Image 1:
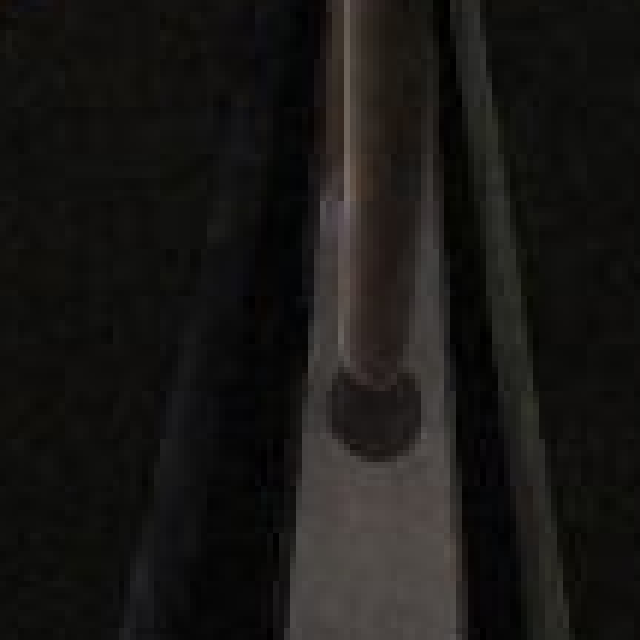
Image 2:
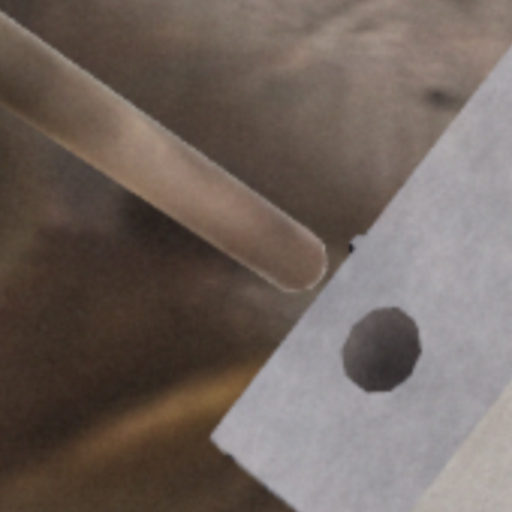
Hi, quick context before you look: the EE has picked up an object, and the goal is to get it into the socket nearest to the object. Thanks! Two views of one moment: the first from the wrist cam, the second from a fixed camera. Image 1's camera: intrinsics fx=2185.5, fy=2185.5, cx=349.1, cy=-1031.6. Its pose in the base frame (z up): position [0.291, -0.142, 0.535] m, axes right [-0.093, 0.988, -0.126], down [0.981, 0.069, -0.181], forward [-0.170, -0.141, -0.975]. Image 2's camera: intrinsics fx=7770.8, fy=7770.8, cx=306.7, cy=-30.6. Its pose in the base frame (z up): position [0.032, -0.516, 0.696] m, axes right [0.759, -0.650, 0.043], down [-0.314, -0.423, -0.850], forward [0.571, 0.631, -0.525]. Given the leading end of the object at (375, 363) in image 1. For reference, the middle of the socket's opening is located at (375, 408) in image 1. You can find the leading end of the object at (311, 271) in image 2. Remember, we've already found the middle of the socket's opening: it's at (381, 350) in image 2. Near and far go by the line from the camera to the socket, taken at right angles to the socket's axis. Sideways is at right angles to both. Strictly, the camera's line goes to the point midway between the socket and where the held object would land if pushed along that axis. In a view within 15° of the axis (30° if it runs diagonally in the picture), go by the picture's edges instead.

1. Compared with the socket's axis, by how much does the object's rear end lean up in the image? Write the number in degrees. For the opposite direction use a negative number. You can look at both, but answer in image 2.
-1
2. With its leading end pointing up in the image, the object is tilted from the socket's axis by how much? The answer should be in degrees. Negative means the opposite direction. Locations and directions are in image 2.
1
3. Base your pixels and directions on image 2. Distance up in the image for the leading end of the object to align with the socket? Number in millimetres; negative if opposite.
-1.8
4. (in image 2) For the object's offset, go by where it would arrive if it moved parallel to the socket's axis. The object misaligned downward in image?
No
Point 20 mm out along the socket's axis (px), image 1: (369, 282)
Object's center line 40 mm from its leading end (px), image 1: (370, 48)
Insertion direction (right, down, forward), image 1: [0.03, 0.82, 0.58]
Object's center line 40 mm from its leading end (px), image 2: (23, 78)
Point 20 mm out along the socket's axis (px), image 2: (250, 256)
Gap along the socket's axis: 12.2 mm
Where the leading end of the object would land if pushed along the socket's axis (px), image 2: (390, 327)
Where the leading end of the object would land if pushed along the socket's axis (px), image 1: (378, 437)
